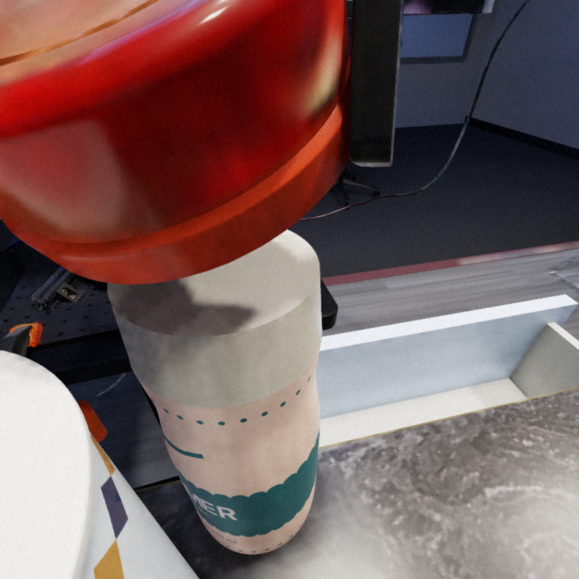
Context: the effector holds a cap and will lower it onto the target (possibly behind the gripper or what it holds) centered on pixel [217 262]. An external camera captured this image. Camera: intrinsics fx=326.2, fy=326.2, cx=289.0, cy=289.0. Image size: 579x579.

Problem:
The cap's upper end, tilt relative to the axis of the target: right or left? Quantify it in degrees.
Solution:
17 degrees left
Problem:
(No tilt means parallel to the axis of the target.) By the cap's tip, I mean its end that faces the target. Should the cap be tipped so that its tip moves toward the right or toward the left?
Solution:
Its tip should move toward the left.
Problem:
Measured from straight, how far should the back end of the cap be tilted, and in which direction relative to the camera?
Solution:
20°, away from the camera
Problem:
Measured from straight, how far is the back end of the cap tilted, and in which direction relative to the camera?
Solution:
20°, toward the camera
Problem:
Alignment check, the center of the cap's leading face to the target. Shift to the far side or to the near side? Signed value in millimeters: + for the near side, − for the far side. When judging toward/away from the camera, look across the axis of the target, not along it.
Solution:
-4
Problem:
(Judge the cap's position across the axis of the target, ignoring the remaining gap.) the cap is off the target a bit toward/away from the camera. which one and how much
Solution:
toward, 4 mm
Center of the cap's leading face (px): (188, 138)
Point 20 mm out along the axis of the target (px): (207, 200)
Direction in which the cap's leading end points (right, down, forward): [0.21, 0.47, 0.86]
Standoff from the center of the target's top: 36 mm
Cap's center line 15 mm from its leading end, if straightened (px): (173, 57)
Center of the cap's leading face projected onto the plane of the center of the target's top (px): (213, 271)
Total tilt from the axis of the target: 26 degrees
